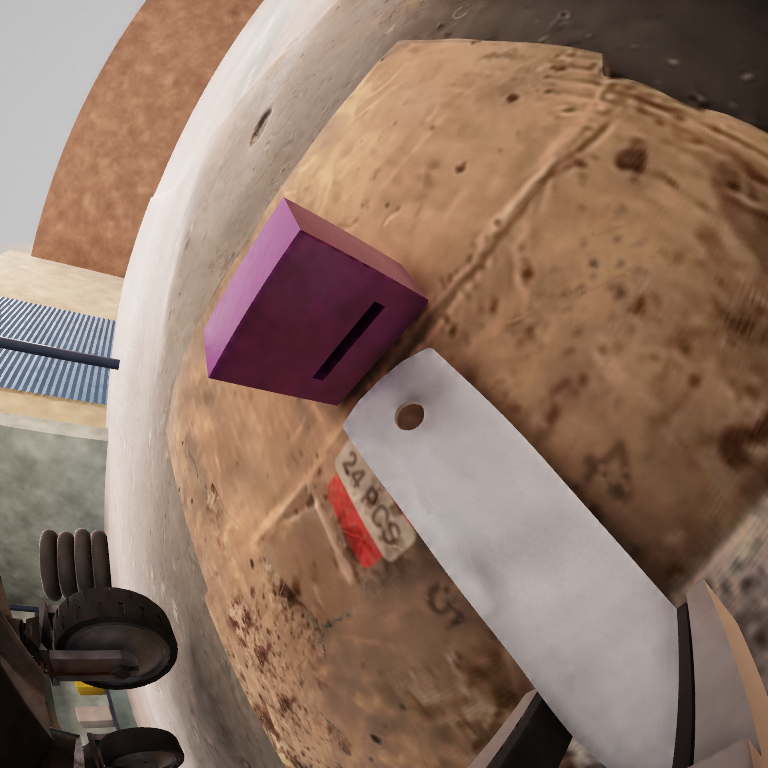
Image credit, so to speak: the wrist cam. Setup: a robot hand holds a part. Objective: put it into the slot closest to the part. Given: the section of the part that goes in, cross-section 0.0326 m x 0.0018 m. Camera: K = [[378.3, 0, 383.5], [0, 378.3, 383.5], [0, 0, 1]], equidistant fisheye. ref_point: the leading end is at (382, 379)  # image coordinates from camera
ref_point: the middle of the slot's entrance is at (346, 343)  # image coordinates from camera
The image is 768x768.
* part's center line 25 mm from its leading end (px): (434, 442)
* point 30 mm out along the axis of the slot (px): (381, 413)
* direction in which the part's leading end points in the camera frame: [-0.50, -0.61, 0.62]
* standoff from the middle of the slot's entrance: 25 mm
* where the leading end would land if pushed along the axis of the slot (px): (352, 323)

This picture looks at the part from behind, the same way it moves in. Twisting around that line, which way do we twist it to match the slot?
Counterclockwise.

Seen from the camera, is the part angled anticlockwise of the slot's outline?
No

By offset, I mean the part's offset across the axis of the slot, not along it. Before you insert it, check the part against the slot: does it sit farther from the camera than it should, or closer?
Closer

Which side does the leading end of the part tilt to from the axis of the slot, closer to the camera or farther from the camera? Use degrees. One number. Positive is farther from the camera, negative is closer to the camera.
+4.2

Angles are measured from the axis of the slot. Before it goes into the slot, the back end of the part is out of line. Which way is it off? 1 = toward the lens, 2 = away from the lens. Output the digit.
1

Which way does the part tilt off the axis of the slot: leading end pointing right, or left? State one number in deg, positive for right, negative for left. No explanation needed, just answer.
-8.9

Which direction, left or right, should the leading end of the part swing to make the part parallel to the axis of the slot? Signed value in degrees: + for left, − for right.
-8.9

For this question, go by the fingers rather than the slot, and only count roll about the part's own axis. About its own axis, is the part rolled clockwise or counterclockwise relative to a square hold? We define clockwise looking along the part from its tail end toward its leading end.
clockwise
